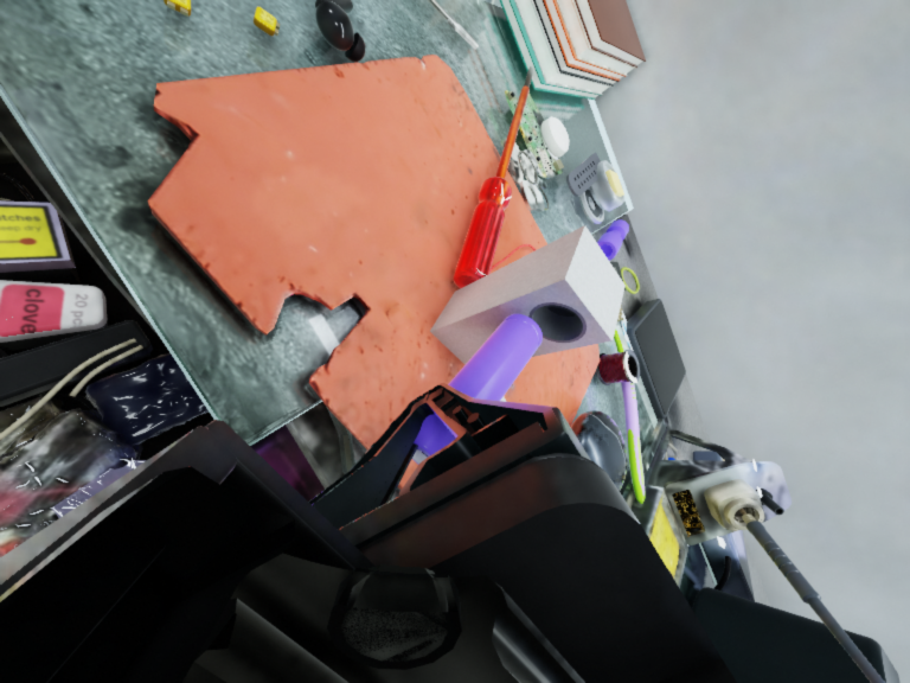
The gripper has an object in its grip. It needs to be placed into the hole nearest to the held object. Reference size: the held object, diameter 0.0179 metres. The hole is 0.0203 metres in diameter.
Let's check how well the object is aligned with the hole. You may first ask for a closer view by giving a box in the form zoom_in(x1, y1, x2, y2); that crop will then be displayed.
zoom_in(440, 260, 610, 430)
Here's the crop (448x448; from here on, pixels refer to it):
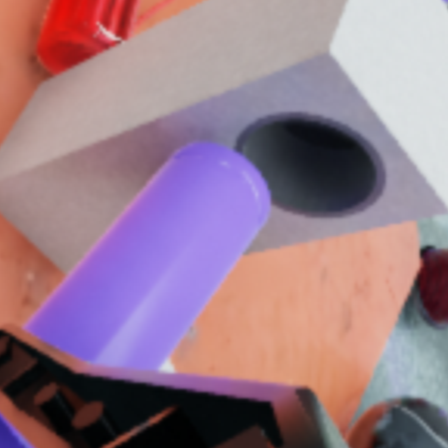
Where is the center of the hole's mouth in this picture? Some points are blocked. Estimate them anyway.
(307, 168)
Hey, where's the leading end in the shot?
(220, 185)
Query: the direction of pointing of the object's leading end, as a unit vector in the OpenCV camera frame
[0.58, -0.60, 0.55]
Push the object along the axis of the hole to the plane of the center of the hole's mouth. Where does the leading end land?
(228, 166)
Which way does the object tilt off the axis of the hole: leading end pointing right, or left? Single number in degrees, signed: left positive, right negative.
-10.9
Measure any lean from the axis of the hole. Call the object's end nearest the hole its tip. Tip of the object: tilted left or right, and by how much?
Right by 10.9°
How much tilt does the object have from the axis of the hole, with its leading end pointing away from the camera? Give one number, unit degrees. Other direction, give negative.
+5.1
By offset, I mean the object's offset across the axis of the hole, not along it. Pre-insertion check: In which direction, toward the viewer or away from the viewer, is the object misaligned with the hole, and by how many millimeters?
Away from the viewer, 5.9 mm
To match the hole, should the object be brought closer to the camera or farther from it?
Closer
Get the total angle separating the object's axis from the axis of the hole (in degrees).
12.0°
